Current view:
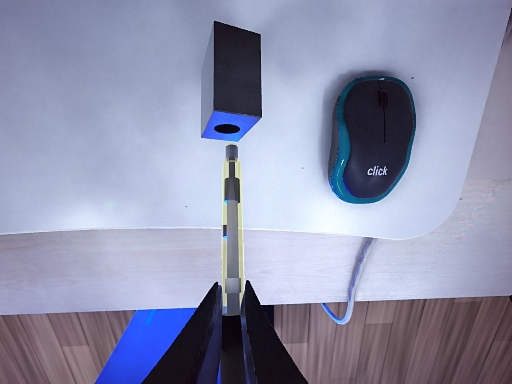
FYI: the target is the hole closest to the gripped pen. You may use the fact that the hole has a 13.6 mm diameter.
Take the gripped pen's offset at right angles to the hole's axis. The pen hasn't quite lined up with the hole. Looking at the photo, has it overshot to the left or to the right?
It has overshot to the right.

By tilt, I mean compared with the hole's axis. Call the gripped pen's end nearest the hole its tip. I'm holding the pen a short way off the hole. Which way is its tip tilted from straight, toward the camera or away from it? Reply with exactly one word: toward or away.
away

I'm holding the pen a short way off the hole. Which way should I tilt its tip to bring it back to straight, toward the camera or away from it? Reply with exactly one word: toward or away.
toward
